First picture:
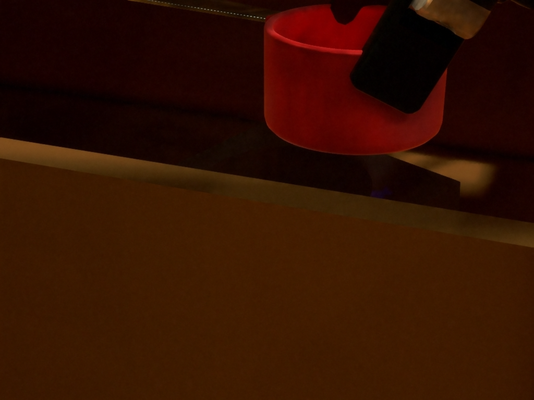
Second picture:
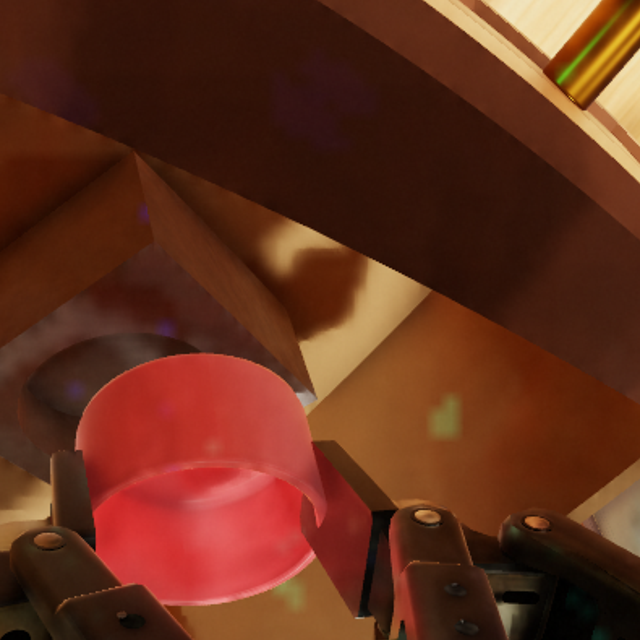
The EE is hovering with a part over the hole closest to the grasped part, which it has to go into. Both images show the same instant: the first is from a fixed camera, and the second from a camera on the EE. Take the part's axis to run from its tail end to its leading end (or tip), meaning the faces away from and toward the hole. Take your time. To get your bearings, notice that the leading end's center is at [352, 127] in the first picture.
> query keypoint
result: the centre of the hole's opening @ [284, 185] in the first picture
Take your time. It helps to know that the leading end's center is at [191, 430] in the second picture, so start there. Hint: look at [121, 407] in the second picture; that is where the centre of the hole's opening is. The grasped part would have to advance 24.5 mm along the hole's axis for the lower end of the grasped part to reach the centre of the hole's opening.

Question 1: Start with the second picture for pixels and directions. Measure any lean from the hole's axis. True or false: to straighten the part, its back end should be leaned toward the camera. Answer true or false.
false
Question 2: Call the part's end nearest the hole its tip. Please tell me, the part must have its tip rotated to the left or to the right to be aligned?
To the left.
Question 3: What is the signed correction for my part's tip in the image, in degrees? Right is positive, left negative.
-5°
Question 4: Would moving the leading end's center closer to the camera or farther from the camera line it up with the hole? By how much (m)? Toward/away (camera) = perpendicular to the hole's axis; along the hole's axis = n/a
farther, 0.0172 m
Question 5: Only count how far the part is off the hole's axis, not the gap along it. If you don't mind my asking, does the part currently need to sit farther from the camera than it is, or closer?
farther
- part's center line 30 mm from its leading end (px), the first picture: [356, 29]
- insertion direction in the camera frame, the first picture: [0.03, 0.88, 0.48]
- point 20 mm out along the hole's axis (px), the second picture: [130, 468]
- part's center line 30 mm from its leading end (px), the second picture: [201, 538]
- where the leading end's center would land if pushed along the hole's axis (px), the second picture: [175, 352]
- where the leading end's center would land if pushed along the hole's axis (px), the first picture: [352, 199]
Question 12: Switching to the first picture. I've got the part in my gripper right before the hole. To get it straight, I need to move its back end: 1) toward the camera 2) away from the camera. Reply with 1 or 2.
1
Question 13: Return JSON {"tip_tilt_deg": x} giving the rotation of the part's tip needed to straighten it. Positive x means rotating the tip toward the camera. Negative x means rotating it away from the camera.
{"tip_tilt_deg": -6}
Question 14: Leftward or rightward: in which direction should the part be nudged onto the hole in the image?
Leftward
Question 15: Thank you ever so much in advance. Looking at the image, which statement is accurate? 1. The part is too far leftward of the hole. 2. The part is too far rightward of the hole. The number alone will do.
2
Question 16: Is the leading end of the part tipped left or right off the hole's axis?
left
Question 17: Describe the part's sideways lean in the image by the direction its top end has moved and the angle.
Right, 3°
